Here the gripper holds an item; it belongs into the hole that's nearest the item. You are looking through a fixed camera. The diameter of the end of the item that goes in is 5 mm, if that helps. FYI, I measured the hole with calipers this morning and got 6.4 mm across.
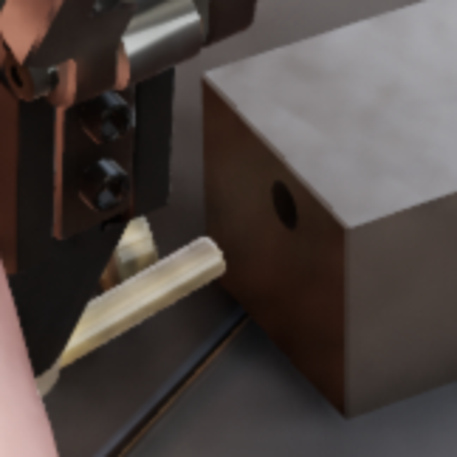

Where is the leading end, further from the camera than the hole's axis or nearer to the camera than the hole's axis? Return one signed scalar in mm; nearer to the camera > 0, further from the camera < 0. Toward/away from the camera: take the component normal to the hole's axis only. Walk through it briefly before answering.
Leading end at x=214, y=254, hole at x=284, y=205
Gap along the axis ≈ 12.8 mm
Pushed straight in, it lands at x=309, y=221
Its miss has a component of 18.2 px nearer to the camera
Scale that way ≈ 3.24 px/mm
Offset = 18.2 / 3.24 = 5.6 mm
Answer: +5.6
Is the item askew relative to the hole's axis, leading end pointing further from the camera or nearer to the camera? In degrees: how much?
0°
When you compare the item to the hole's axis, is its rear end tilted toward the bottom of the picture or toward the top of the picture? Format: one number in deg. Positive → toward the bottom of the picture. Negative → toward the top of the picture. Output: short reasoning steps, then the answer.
Leading end at x=214, y=254
20 mm back along its center line: x=75, y=335
If it were straight, that would be at x=62, y=306
The difference has a component of 31.5 px toward the bottom of the picture
At about 8.64 px/mm, that's 31.5 / 8.64 = 3.6 mm
Its rear end leans asin(3.6 / 20) = 10° that way, so its leading end points toward the top of the picture
Answer: +10
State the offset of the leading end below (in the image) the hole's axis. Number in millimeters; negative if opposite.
+2.8
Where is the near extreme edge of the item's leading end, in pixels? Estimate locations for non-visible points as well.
x=221, y=251
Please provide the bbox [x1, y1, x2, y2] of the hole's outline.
[271, 180, 297, 230]
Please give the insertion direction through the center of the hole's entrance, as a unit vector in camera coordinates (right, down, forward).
[0.87, -0.31, 0.39]
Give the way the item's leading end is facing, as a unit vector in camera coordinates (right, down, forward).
[0.80, -0.47, 0.38]
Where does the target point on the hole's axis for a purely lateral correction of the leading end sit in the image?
x=190, y=237
